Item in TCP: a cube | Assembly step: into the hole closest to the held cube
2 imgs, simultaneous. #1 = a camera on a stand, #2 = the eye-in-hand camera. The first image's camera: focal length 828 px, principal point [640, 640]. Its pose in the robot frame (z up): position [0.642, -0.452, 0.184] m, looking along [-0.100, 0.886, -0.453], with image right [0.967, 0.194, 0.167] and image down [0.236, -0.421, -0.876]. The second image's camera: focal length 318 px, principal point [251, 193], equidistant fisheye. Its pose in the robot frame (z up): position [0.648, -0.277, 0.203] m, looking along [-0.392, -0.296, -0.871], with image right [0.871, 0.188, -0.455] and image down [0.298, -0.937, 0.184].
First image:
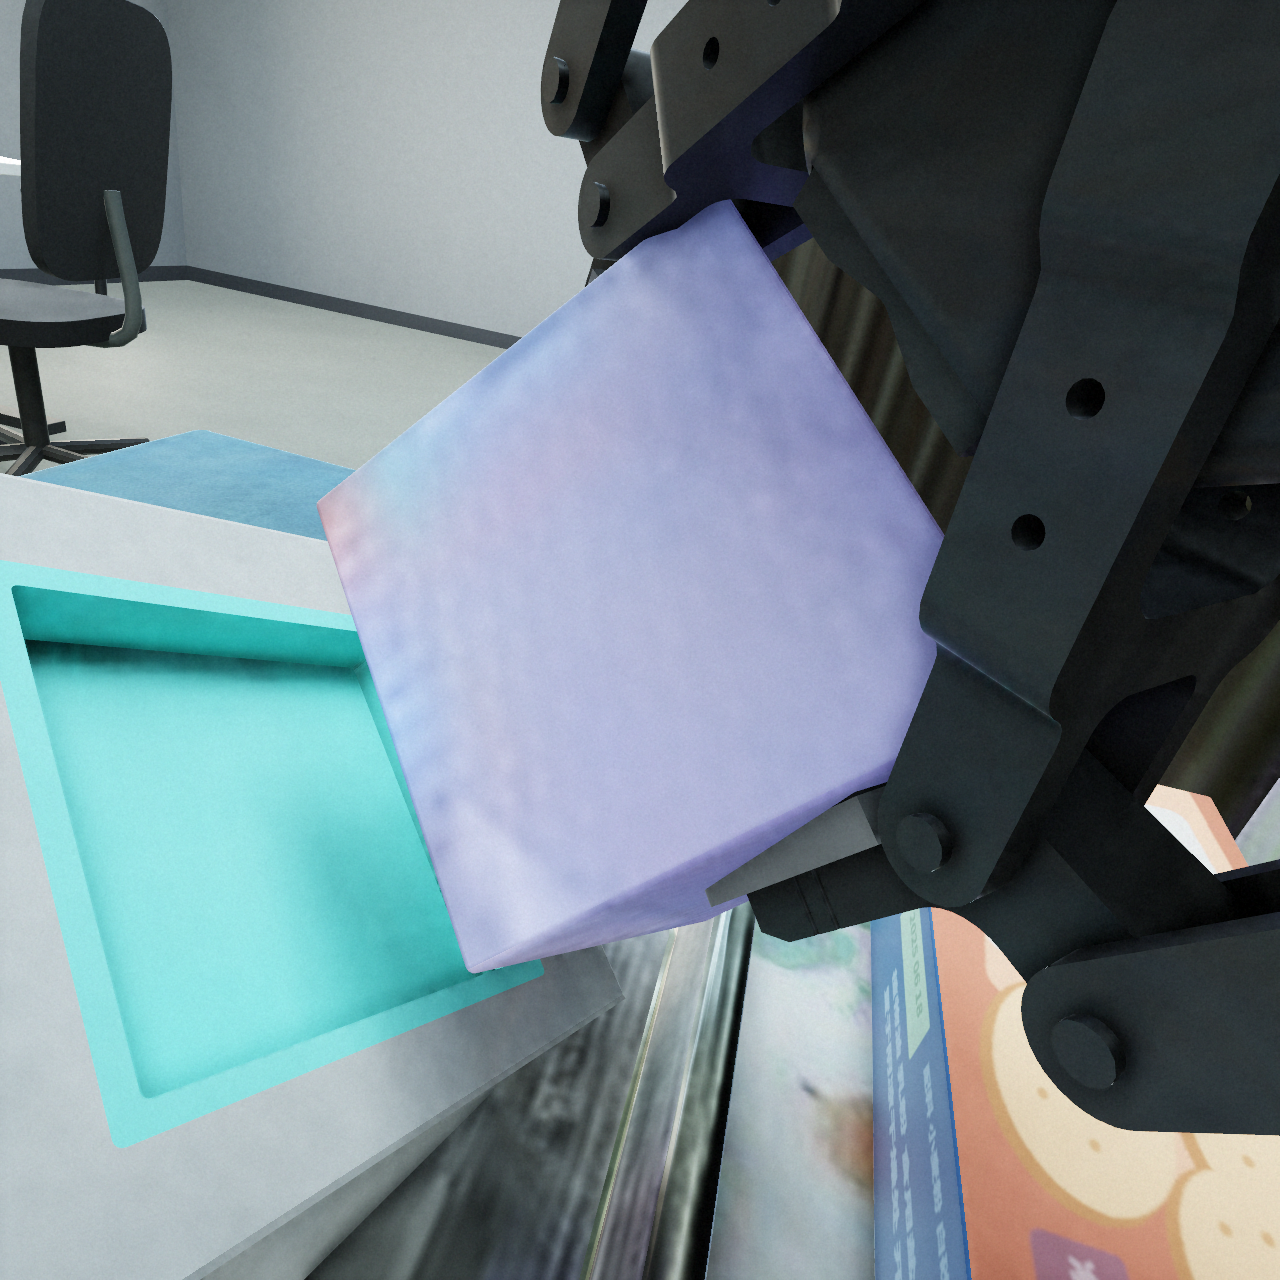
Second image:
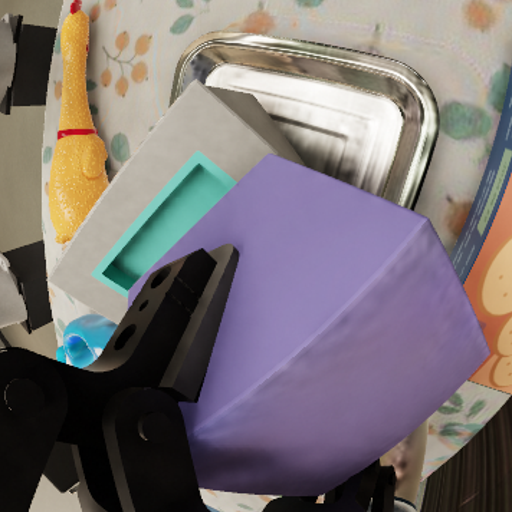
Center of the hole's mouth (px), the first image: [306, 799]
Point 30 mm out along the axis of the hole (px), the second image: [215, 302]
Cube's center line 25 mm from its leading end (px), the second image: [287, 315]
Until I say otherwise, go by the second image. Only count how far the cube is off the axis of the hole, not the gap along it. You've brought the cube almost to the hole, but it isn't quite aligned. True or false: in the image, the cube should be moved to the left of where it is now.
True
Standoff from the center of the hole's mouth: 31 mm
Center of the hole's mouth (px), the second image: [206, 264]
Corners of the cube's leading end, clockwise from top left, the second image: [263, 145], [368, 261], [260, 368], [127, 290]
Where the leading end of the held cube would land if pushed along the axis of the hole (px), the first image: [407, 823]
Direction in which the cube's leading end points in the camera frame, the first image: [-0.81, 0.50, 0.31]
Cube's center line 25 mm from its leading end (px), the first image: [656, 664]
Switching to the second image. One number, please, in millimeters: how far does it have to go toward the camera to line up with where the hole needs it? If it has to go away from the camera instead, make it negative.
-5 mm
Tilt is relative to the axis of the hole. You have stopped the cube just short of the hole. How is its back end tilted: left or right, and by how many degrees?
Right, 4°
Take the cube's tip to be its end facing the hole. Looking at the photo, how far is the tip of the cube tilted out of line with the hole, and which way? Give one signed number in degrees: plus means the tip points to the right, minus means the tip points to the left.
-4°
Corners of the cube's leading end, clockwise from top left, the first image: [311, 502], [563, 600], [703, 922], [474, 1008]
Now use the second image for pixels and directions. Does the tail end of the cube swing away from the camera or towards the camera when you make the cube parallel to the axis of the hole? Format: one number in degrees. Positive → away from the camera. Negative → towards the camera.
1
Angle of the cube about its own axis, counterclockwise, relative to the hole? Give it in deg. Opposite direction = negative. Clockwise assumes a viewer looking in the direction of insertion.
-4
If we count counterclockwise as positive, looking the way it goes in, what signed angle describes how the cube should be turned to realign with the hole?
4°
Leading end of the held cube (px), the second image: [262, 278]
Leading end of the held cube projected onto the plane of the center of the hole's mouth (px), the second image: [244, 242]
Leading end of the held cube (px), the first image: [533, 739]
